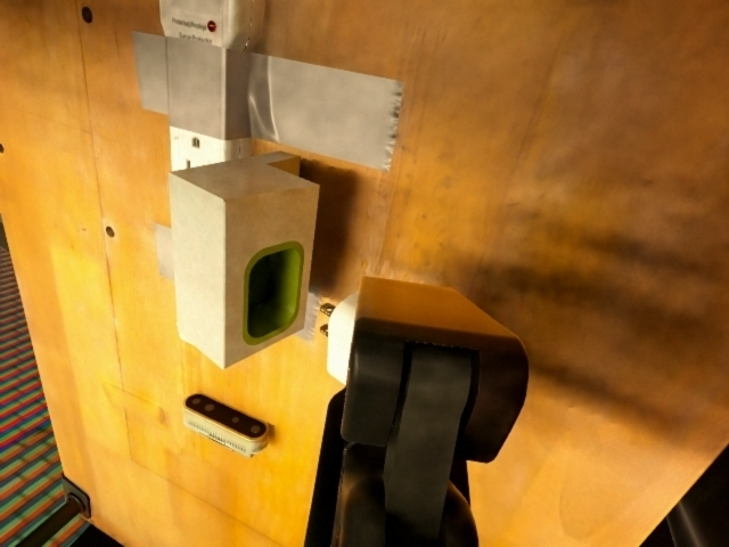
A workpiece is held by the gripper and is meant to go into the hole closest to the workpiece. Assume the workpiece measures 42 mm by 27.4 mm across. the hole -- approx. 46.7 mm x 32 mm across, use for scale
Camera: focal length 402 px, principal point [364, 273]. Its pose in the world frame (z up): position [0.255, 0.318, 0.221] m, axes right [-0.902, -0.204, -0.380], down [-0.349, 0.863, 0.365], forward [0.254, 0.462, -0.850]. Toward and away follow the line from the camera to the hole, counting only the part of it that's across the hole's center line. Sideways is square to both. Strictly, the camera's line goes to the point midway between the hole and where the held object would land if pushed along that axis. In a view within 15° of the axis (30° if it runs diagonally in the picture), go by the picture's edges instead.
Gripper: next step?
Roll the workpiece 8 degrees clockwise, as seen from its back end. Shift the workpiece 3 mm down in the image and 4 mm towards the camera. Then push it straight in.

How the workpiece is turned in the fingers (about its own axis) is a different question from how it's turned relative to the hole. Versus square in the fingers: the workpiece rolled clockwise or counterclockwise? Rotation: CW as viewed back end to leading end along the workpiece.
counterclockwise

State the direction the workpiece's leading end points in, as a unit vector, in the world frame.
[0.96, 0.05, -0.28]

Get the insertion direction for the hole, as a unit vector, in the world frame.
[0.96, 0.05, -0.27]

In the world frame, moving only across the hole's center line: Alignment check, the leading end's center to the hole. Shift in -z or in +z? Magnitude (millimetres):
5 mm +z

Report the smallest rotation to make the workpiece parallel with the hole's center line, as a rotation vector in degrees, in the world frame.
[0, 0, 0]

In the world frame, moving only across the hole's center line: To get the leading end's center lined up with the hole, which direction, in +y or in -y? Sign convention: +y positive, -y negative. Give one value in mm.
0
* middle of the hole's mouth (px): [274, 294]
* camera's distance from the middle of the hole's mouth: 20.7 cm
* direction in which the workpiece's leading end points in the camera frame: [-0.77, -0.39, 0.50]
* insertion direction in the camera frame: [-0.77, -0.39, 0.50]
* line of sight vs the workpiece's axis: 58 degrees
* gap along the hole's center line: 28 mm
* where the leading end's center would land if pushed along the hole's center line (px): [282, 291]
